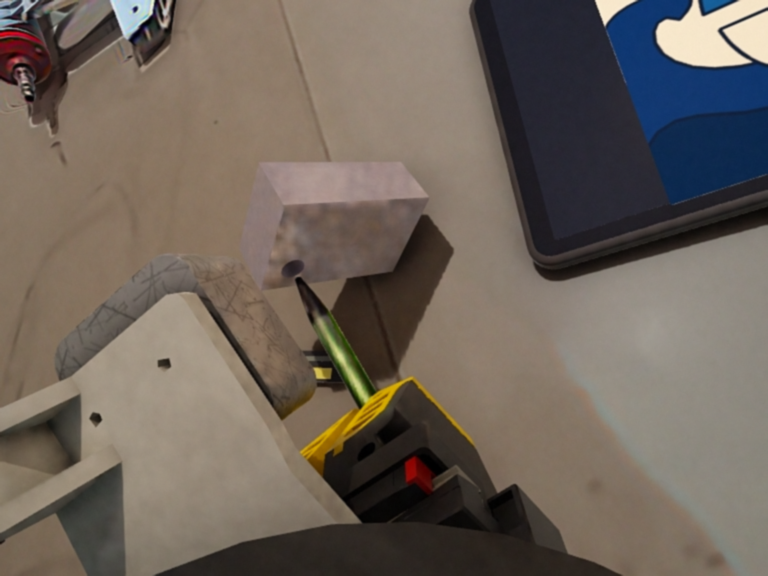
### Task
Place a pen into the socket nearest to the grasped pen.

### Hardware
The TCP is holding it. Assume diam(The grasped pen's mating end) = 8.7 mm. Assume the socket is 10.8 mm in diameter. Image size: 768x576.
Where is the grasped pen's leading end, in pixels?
(296, 276)
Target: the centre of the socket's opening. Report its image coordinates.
(292, 268)
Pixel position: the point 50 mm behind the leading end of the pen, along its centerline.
(353, 374)
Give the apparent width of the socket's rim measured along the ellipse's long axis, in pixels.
25 px
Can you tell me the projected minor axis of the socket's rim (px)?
15 px
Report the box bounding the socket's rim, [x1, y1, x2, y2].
[281, 259, 304, 277]
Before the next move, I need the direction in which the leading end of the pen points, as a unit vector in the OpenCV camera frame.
[-0.51, -0.80, 0.31]
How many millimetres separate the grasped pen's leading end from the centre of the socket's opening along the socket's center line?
4.7 mm
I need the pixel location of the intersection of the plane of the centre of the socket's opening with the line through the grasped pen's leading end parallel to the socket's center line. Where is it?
(292, 269)
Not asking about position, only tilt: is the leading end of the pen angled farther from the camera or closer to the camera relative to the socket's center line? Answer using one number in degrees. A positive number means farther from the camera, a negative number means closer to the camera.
-12
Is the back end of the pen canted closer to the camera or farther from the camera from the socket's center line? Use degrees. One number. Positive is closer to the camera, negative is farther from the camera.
-12
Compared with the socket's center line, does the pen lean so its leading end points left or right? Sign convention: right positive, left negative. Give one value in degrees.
-1
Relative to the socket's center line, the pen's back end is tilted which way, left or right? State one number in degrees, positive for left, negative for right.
-1
